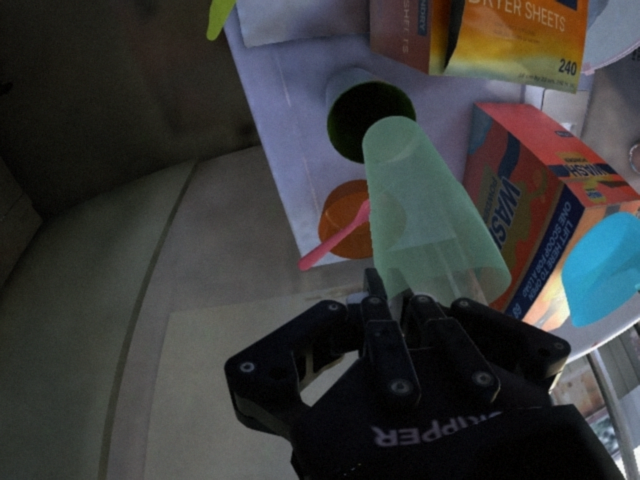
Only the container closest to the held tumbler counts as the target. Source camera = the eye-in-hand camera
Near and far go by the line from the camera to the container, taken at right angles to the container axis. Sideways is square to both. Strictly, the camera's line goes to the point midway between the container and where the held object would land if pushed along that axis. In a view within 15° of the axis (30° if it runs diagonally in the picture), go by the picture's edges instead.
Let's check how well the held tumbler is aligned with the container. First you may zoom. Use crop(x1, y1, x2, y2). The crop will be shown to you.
crop(230, 0, 600, 370)
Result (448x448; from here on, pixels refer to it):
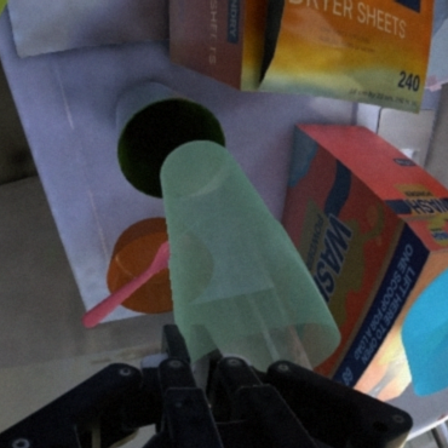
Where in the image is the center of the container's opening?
(173, 151)
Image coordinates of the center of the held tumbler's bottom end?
(197, 170)
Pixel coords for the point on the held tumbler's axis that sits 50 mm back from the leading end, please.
(216, 219)
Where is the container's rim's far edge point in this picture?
(197, 189)
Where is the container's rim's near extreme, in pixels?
(144, 108)
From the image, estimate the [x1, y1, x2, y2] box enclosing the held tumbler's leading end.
[160, 139, 232, 199]
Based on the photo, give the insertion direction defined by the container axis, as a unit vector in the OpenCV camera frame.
[-0.07, -0.70, 0.71]
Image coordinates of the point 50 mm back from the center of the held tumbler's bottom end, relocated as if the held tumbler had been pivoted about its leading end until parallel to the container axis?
(219, 207)
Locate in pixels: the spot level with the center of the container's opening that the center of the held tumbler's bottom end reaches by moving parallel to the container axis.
(193, 166)
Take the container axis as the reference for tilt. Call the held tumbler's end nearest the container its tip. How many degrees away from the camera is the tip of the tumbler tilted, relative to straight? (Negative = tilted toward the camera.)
-8°
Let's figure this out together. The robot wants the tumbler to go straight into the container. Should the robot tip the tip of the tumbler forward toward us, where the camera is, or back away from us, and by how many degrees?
Back away from us, 8 degrees.
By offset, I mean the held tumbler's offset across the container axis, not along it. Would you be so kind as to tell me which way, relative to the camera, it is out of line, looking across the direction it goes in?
Away from the camera
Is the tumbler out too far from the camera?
Yes
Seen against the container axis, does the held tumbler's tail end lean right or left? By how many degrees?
Left, 6°
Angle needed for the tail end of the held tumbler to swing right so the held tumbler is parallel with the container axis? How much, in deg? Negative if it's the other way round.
6
